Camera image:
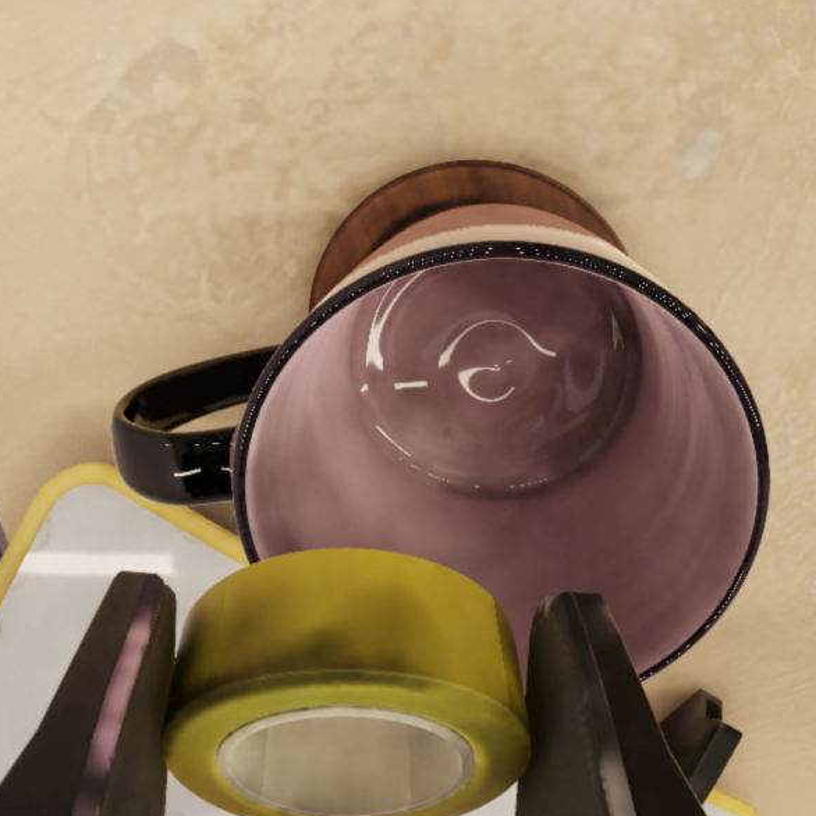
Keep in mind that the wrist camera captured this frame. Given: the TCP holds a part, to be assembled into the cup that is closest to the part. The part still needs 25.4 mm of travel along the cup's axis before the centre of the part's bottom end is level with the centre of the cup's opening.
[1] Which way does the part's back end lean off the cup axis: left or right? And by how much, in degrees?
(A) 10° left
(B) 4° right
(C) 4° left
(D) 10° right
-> D

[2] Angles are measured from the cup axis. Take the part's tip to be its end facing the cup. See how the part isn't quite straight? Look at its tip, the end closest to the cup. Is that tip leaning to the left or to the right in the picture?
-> Left

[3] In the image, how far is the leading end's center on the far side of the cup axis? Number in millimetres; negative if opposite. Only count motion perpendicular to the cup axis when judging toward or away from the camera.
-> 10.1

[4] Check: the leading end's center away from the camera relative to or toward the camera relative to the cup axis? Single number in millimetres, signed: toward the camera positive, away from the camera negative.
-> -10.1

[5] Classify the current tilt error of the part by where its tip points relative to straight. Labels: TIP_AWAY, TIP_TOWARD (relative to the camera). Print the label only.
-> TIP_TOWARD

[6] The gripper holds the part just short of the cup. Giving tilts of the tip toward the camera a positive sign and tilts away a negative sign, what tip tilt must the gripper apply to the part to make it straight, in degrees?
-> -12°

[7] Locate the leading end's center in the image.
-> [347, 660]

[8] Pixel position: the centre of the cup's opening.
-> [503, 523]

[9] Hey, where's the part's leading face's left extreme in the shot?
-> [183, 656]

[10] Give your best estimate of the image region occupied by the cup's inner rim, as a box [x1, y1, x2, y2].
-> [247, 262, 752, 706]

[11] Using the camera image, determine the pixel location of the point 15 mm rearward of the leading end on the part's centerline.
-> [345, 754]

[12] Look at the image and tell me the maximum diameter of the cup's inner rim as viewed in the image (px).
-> 507 px

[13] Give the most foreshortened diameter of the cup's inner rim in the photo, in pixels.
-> 443 px

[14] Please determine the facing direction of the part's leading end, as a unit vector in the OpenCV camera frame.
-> [0.03, -0.64, 0.77]

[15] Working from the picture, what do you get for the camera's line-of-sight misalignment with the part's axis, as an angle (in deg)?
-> 55°

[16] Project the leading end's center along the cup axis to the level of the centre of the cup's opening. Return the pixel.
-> [373, 560]

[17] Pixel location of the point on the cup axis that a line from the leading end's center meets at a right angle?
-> [504, 624]

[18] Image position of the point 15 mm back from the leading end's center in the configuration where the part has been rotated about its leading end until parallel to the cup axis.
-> [326, 739]
